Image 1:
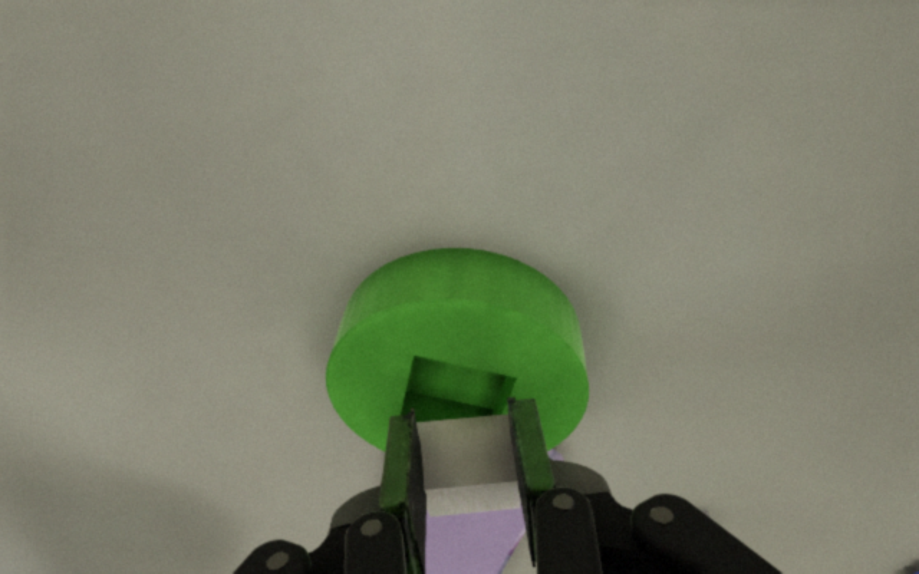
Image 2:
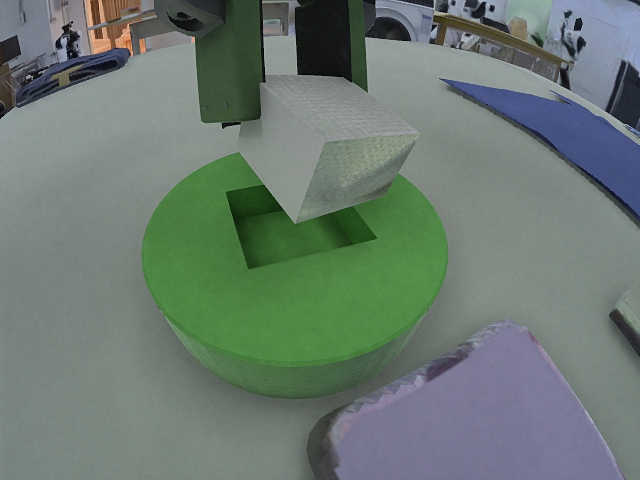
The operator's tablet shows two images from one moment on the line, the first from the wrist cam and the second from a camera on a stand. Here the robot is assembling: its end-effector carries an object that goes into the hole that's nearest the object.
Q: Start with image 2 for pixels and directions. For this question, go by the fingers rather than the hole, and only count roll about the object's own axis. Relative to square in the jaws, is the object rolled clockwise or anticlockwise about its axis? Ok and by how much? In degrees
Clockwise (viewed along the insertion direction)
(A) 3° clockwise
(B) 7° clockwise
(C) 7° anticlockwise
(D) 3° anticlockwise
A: A
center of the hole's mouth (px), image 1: [455, 398]
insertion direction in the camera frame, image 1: [0.06, -0.64, 0.77]
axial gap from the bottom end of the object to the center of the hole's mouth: 13 mm
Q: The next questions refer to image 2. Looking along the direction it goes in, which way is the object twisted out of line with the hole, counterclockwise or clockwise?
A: It's twisted 16° counterclockwise out of line.
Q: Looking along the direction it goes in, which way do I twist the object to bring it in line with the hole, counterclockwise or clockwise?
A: Twist it 16° clockwise.
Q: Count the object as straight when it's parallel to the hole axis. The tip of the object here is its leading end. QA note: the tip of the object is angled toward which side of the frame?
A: Left
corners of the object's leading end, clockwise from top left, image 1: [415, 422], [513, 413], [509, 447], [423, 455]
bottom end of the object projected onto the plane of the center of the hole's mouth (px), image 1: [467, 402]
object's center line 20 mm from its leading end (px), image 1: [471, 499]
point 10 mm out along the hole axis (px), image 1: [453, 423]
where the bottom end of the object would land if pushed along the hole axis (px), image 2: [310, 211]
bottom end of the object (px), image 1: [465, 435]
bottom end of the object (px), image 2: [311, 171]
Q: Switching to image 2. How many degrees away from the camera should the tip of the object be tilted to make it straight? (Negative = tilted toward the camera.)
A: -6°
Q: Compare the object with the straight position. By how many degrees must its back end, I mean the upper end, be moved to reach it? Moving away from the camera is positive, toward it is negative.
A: +6°
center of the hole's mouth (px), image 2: [294, 212]
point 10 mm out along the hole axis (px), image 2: [294, 183]
